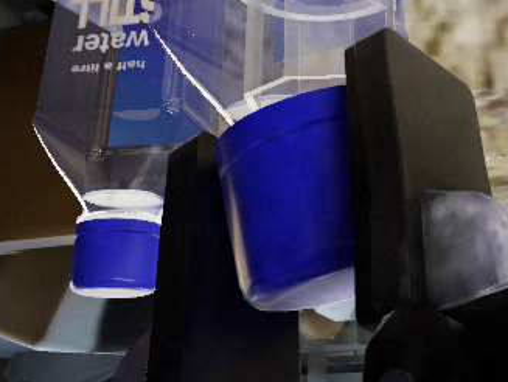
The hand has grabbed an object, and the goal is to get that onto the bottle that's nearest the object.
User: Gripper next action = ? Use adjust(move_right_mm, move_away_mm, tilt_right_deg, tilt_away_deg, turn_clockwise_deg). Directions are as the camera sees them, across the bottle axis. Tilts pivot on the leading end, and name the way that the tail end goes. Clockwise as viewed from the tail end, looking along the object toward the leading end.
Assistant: adjust(0.8, 5.2, -13, 2, 0)
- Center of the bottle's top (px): (322, 102)
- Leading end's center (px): (318, 127)
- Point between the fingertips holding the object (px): (319, 119)
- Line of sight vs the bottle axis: 72°
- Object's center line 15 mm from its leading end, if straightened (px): (318, 232)
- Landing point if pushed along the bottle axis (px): (317, 91)
